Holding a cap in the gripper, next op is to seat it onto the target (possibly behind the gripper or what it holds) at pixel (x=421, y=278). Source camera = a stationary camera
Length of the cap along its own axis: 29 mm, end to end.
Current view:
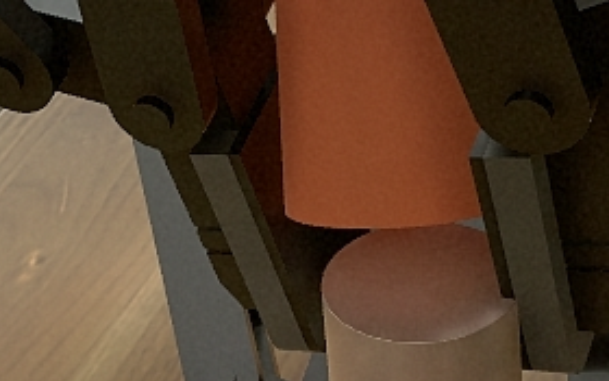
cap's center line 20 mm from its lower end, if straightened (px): (391,54)
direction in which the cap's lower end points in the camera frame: [0.09, 0.94, 0.32]
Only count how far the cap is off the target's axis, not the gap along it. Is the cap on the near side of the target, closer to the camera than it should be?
No
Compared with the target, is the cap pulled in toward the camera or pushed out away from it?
Pushed out
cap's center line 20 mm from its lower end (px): (392,33)
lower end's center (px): (398,205)
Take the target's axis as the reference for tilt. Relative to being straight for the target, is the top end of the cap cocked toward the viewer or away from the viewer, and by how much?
Away from the viewer, 23.4°
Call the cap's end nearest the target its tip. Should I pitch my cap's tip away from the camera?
Yes.
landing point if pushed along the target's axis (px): (400,249)
